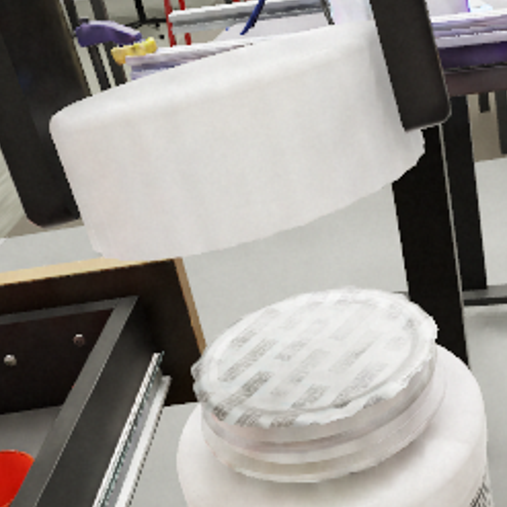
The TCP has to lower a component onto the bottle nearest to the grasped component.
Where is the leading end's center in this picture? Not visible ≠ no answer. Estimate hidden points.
(261, 188)
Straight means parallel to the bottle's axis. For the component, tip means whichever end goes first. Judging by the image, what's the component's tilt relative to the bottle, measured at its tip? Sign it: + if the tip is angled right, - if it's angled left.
5°
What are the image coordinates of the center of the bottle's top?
(313, 345)
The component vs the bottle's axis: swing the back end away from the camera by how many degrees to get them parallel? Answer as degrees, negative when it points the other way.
-7
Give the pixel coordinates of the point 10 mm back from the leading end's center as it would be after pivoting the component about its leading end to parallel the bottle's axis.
(247, 126)
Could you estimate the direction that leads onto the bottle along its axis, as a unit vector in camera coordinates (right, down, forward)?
[0.15, 0.90, 0.42]
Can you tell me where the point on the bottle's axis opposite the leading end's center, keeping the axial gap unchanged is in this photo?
(277, 190)
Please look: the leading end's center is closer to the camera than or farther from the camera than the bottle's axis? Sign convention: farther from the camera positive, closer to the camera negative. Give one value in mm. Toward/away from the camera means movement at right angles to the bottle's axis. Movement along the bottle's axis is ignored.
2.2
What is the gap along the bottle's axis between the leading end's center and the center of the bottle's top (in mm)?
28.0
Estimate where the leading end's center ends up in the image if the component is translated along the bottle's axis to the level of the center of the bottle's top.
(298, 341)
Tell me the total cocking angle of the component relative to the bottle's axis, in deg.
8
